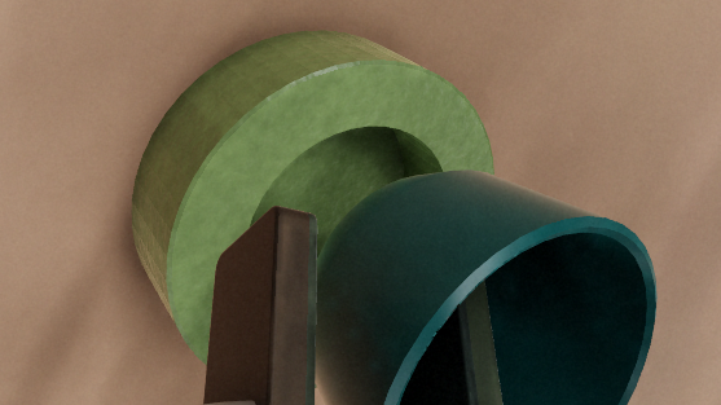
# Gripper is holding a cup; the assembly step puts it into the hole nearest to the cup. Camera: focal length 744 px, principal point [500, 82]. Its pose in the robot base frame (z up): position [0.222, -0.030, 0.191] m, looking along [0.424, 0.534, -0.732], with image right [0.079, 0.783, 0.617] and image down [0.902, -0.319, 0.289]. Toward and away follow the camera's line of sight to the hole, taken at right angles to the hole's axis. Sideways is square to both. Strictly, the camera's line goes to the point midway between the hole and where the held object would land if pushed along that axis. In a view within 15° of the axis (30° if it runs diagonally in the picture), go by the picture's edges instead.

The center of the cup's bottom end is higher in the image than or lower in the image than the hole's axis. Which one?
Higher
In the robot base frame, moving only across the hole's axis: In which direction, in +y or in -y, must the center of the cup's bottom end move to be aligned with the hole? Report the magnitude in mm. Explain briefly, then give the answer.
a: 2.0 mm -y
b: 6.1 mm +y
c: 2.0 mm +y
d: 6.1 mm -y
Move down in the image ≈ 1.3 mm, along [0.48, -0.88, 0.00]
Move away from the camera ≈ 15.0 mm, along [0.88, 0.48, 0.00]
y: 1.3 × -0.88 + 15.0 × 0.48 = 6.1 mm
=> b
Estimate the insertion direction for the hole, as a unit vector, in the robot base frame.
[0.00, 0.00, -1.00]
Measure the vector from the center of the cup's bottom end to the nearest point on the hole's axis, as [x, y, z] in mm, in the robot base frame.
[13.8, 6.0, 0.0]
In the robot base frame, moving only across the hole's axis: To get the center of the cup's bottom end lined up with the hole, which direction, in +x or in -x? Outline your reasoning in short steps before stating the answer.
Move down in the image ≈ 1.3 mm, along [0.48, -0.88, 0.00]
Move away from the camera ≈ 15.0 mm, along [0.88, 0.48, 0.00]
x: 1.3 × 0.48 + 15.0 × 0.88 = 13.8 mm
=> +x
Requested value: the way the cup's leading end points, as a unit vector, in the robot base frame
[0.00, 0.00, -1.00]
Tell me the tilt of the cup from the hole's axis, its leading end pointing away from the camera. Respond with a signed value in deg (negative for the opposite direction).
0
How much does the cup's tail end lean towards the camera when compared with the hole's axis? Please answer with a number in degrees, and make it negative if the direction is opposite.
0
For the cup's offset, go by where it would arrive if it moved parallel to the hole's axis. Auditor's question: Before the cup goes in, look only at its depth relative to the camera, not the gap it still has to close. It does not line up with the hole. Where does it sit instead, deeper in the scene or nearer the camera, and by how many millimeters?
Nearer the camera, 15.0 mm
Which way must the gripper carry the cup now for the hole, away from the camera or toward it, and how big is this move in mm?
Away from the camera, 15.0 mm.
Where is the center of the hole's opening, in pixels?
[354, 231]
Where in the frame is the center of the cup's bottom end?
[402, 268]
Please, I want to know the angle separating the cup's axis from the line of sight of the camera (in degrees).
45°
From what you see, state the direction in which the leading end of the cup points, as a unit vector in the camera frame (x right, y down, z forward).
[-0.62, -0.29, 0.73]
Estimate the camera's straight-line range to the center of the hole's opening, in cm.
20.8 cm
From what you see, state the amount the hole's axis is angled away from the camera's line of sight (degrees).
40°
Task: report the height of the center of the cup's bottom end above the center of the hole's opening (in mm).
38.2 mm
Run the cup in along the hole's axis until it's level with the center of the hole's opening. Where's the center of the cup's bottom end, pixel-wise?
[325, 198]
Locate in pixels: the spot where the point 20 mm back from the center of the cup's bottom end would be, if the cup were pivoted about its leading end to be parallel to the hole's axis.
[455, 315]
